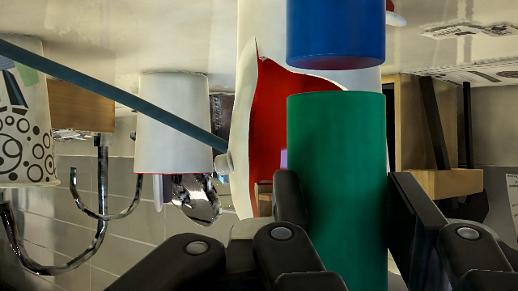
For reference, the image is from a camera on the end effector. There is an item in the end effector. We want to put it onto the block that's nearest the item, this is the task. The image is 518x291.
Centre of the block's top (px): (334, 63)
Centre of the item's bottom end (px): (335, 95)
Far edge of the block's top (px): (334, 70)
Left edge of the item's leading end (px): (286, 96)
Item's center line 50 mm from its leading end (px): (337, 261)
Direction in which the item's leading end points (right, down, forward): [-0.01, -1.00, 0.02]
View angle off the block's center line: 81 degrees
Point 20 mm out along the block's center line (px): (334, 130)
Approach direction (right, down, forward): [0.01, -1.00, 0.01]
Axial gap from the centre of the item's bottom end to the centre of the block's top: 9.5 mm
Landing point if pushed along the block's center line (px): (335, 64)
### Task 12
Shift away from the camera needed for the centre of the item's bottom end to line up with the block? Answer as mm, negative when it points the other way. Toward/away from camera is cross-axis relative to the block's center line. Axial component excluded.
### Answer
-1.7
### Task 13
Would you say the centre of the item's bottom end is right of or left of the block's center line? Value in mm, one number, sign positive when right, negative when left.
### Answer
0.2
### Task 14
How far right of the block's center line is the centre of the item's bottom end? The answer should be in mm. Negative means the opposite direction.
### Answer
0.2
